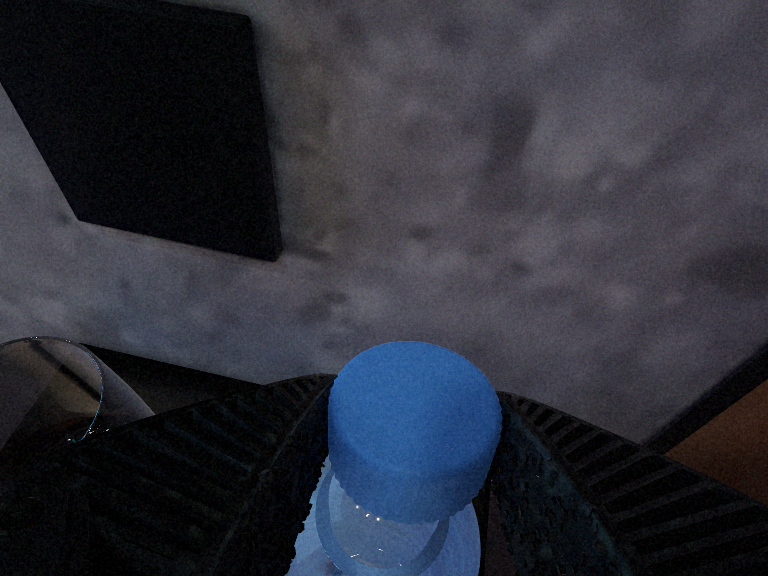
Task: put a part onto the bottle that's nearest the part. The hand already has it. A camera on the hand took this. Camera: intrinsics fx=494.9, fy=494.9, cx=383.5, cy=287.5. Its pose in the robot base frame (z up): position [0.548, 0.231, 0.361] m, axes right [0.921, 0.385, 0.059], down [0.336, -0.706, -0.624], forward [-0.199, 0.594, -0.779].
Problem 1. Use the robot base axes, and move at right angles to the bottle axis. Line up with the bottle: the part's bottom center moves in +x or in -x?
-x
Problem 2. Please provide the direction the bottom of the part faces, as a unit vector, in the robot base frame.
[0.08, -0.23, -0.97]
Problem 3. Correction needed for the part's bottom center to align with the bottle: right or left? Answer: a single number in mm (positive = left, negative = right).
+2.2
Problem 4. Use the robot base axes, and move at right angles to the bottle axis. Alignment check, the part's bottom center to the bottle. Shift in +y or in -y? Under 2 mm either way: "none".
-y
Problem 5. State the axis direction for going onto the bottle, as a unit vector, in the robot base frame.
[0.00, 0.00, -1.00]
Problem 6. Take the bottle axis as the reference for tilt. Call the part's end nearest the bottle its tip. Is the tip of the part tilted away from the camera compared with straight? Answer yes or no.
no
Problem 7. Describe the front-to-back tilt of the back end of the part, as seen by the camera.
Leaning away from the camera
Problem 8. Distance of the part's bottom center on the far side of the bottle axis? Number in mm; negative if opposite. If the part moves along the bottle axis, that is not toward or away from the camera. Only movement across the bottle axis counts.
+3.2
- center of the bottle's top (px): (385, 495)
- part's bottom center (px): (408, 446)
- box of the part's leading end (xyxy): [328, 385, 488, 525]
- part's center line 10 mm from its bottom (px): (413, 412)
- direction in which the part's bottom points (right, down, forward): [-0.07, 0.79, 0.61]
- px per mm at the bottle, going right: 4.5
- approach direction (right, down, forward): [-0.06, 0.62, 0.78]
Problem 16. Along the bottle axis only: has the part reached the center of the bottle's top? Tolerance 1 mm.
no
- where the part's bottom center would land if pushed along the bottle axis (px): (398, 483)
